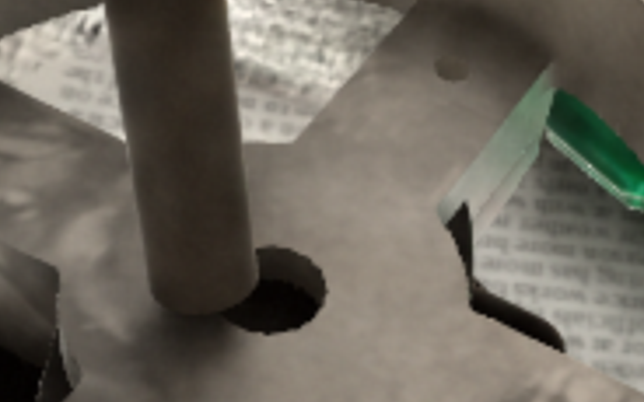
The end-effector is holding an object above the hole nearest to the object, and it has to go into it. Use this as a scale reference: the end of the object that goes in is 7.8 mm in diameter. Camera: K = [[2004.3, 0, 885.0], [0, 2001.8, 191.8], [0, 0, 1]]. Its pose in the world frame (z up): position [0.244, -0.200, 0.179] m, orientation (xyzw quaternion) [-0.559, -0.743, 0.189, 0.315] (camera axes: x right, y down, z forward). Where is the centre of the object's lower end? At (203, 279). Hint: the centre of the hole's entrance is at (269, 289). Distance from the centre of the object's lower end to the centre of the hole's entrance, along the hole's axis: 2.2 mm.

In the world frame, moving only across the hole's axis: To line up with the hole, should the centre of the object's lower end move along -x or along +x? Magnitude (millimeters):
-x, 2.5 mm

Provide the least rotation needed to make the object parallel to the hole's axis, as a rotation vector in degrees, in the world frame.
[-10, 9, 0]

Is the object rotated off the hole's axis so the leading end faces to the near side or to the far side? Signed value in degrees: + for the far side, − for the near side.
-12

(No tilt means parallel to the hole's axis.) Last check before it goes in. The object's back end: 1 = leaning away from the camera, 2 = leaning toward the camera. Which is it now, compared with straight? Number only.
1

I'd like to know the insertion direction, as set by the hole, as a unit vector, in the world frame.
[0.00, 0.00, -1.00]

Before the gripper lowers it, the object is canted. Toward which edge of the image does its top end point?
Left

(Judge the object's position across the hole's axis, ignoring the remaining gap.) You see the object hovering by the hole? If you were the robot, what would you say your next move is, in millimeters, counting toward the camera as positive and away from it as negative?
-0.8 mm

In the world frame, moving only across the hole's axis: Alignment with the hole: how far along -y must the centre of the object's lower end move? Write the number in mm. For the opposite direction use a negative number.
-4.2

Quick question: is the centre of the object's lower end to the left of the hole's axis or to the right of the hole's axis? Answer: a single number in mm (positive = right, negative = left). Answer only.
-4.8

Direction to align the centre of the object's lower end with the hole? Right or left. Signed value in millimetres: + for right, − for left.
4.8

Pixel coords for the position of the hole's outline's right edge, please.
(325, 290)

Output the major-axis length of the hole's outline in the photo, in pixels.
112 px

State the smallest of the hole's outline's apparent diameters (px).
85 px

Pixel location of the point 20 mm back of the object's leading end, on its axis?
(173, 58)

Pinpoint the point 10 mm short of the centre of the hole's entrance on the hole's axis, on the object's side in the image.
(273, 207)

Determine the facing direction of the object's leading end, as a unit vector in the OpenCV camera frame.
[-0.11, 0.78, 0.61]

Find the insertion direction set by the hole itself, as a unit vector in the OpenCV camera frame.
[-0.26, 0.63, 0.73]

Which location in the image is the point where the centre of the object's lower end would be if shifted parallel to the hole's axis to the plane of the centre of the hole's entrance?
(203, 297)

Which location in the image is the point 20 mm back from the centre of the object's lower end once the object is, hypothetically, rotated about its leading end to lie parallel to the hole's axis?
(205, 100)

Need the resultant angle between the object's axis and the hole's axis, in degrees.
14°
